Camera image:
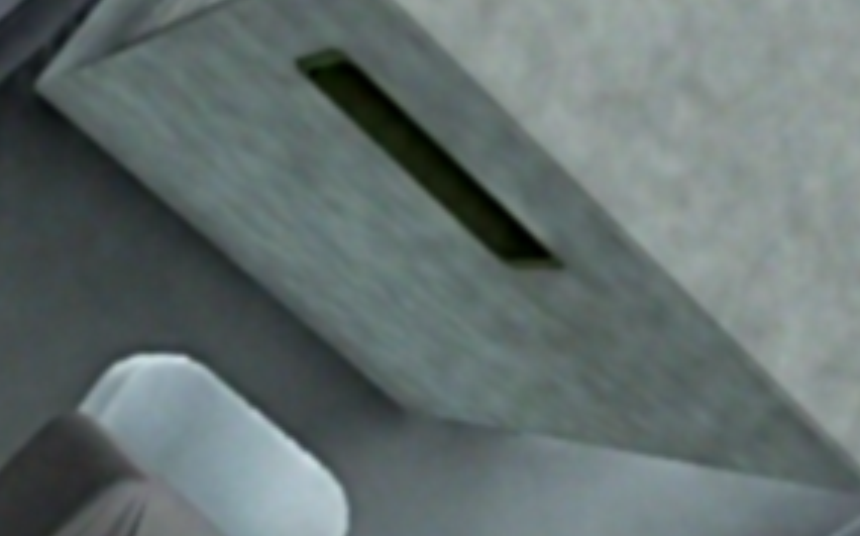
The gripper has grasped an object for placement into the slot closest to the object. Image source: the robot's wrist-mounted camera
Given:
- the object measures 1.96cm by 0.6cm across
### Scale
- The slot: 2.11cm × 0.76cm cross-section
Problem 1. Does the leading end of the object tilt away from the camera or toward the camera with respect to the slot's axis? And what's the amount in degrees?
5° away

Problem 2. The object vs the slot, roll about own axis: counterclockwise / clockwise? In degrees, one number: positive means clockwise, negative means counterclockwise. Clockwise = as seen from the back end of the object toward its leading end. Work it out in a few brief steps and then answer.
Across its leading end, its midline runs from (156, 339) to (342, 493)
Matched to the slot, that would run from (156, 339) to (343, 493)
So it's rolled about 1° clockwise
=> 1

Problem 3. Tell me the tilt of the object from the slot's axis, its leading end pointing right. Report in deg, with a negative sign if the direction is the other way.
-2
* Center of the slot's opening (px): (429, 165)
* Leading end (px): (252, 418)
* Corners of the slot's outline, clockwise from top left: (302, 71), (348, 58), (556, 259), (500, 259)
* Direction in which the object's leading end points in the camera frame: [0.54, -0.80, 0.28]
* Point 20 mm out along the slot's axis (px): (267, 389)
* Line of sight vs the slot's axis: 70°
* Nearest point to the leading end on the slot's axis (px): (247, 416)
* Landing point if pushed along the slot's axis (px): (435, 167)
